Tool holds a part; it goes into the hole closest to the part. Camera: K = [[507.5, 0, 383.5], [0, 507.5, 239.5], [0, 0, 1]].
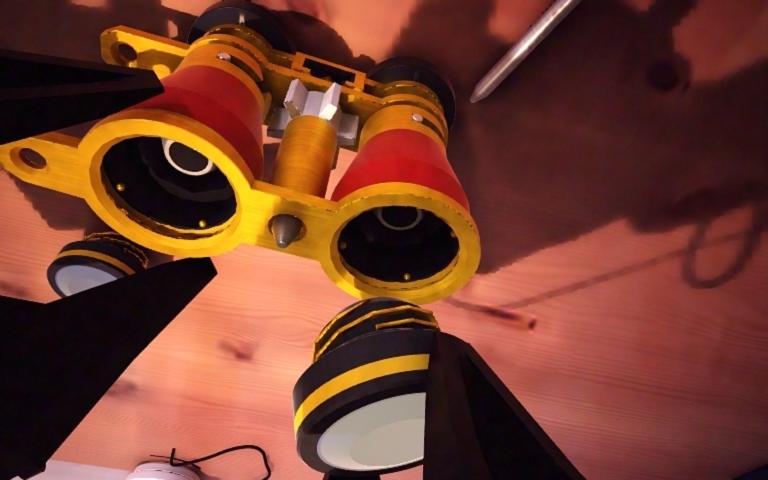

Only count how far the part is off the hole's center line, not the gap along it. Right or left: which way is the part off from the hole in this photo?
It's off to the left.
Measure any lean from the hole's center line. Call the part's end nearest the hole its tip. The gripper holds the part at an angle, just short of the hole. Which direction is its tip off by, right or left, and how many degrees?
Left, 15 degrees
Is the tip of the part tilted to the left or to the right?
The tip is tilted to the left.
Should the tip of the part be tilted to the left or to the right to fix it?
The tip should be tilted to the right.
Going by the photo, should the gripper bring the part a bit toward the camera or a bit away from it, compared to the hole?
A bit toward the camera, 6.4 mm.
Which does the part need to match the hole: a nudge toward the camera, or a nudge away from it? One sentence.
It needs a nudge toward the camera.
